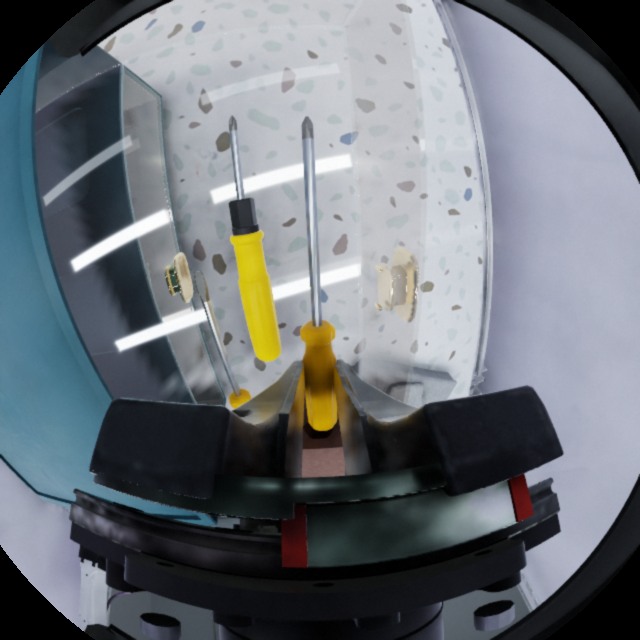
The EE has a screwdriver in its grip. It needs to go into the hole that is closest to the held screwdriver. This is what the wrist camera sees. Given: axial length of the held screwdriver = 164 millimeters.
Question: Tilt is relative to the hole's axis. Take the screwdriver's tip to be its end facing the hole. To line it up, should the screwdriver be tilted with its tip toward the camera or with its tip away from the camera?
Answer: Tilt it 2.8° with its tip away from the camera.

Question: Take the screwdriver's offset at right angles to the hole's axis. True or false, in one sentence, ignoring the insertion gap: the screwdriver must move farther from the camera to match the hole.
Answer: False, it must not move farther from the camera.

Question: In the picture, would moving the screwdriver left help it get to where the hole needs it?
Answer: Yes

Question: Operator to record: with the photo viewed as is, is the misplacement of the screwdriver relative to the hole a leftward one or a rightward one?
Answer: Rightward

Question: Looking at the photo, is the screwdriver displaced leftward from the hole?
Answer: No
